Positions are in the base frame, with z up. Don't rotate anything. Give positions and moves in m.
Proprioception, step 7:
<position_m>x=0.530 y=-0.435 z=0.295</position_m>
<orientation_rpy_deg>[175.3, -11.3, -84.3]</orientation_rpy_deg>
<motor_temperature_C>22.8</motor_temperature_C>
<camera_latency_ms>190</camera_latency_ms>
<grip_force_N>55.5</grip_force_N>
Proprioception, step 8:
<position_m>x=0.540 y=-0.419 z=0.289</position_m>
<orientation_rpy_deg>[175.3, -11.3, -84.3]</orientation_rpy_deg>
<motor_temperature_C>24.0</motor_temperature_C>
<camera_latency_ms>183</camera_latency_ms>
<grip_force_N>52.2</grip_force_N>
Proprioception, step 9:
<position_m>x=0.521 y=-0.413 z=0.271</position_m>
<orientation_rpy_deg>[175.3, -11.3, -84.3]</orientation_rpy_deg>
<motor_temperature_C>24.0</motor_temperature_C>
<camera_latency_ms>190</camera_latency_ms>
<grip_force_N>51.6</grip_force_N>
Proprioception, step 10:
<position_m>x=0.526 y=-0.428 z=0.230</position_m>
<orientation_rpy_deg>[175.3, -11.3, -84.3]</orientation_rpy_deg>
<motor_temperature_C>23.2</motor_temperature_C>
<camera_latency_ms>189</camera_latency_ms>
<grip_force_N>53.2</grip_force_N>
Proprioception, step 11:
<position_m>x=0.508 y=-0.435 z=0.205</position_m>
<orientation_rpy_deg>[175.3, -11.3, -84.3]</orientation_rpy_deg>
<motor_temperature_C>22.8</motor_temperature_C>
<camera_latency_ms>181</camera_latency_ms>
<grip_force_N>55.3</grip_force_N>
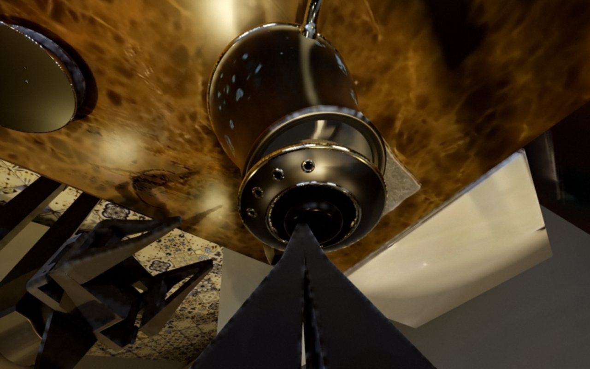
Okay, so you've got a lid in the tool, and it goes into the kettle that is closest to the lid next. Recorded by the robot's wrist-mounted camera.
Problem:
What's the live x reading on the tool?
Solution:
0.508
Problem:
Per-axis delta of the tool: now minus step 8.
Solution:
x=-0.032 y=-0.016 z=-0.084
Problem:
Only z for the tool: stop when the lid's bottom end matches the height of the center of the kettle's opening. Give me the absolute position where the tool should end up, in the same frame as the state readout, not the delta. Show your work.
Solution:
Now at x=0.508 y=-0.435 z=0.205
Move by x=0.000 y=0.000 z=-0.008
x: 0.508 + 0.000 = 0.508
y: -0.435 + 0.000 = -0.435
z: 0.205 - 0.008 = 0.197
So: x=0.508 y=-0.435 z=0.197
